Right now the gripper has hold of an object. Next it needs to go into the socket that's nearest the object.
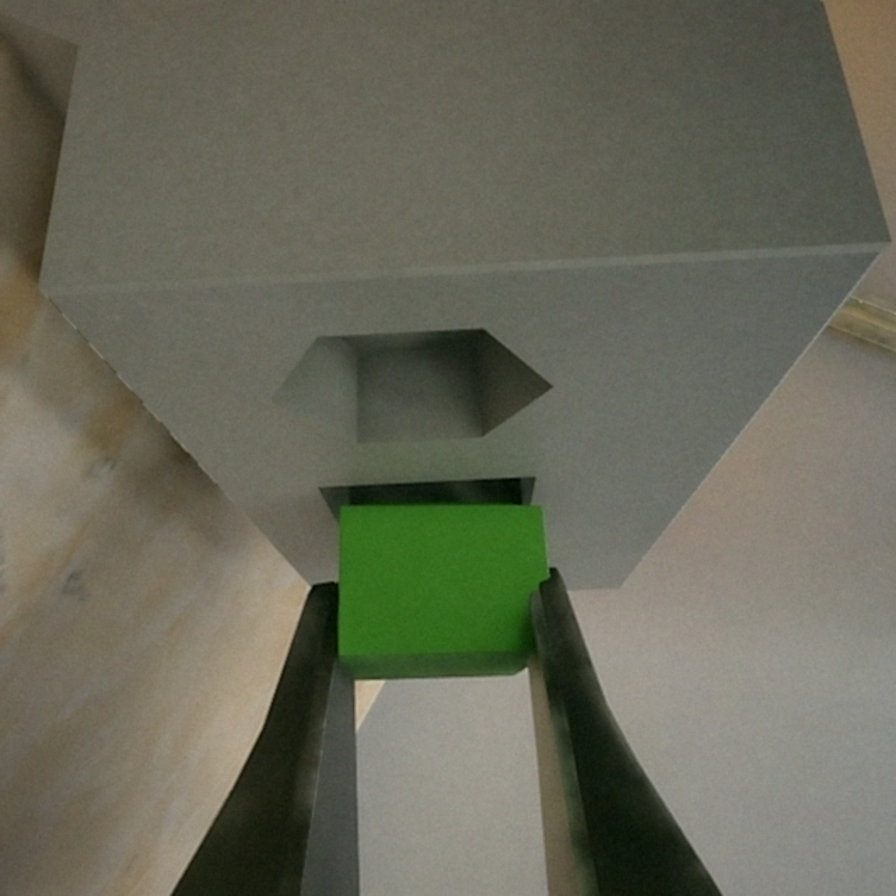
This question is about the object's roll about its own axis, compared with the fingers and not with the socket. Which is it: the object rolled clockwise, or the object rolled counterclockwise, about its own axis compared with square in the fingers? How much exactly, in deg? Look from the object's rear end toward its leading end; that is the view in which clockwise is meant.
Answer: 9 deg clockwise
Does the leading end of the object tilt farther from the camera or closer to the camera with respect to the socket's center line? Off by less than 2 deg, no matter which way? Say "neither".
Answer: neither
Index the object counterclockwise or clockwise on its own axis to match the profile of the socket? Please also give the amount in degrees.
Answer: 9 deg counterclockwise
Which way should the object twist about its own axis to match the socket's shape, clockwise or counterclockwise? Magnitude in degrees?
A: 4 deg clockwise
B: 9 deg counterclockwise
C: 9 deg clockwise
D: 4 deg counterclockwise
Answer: B
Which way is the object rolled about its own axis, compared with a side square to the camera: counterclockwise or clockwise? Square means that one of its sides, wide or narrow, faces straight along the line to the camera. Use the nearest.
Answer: Clockwise
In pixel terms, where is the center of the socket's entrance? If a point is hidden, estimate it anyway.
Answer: (432, 513)
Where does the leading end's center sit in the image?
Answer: (432, 525)
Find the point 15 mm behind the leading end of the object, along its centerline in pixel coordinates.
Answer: (435, 612)
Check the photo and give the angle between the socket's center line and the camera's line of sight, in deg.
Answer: 73
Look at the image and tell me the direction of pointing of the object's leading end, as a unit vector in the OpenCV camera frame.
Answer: [-0.04, -0.93, 0.38]
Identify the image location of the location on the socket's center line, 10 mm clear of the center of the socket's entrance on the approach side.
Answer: (434, 571)
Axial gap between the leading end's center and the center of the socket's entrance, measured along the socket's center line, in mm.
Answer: 1.6 mm
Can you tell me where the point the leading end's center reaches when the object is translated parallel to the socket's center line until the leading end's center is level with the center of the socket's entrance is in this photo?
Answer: (431, 516)
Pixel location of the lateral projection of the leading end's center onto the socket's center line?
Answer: (432, 522)
